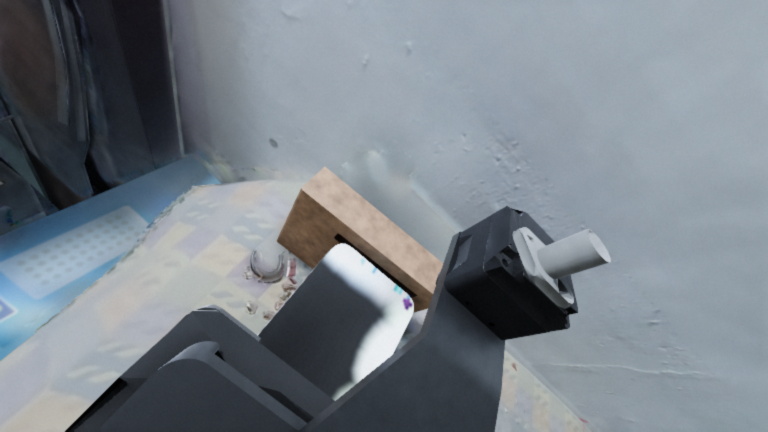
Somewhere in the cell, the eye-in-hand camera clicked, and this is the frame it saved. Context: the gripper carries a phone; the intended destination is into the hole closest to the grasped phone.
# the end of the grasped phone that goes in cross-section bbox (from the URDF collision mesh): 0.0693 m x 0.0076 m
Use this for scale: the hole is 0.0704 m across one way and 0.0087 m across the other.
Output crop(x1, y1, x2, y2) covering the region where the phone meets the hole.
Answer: crop(250, 152, 530, 432)
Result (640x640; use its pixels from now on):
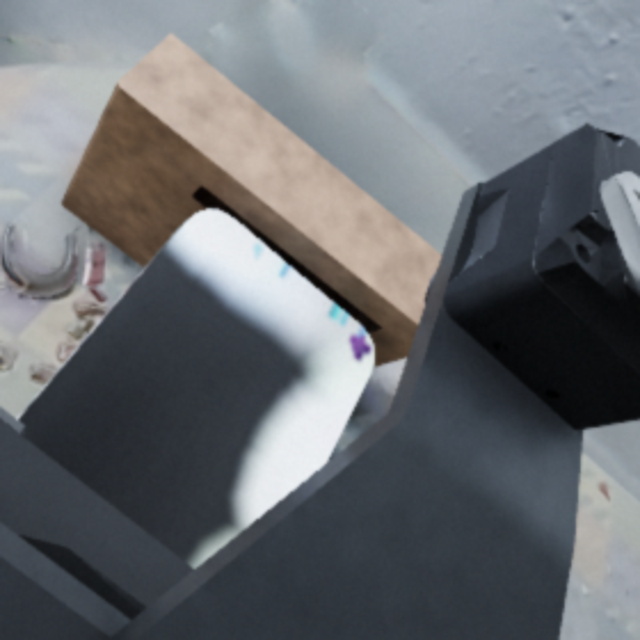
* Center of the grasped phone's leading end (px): [293, 273]
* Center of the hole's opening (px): [287, 262]
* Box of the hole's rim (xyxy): [191, 185, 383, 334]
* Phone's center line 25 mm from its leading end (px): [246, 345]
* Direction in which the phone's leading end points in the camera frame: [0.50, -0.66, 0.55]
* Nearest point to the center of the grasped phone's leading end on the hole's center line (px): [283, 270]
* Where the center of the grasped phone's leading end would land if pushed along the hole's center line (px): [298, 265]
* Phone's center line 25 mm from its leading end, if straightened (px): [253, 345]
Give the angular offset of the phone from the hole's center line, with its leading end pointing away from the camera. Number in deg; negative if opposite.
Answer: -6
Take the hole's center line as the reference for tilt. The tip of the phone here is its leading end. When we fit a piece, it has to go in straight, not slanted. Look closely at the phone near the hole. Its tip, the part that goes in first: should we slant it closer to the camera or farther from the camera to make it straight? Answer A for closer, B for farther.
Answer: B
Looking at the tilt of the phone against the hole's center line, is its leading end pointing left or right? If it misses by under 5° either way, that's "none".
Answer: none
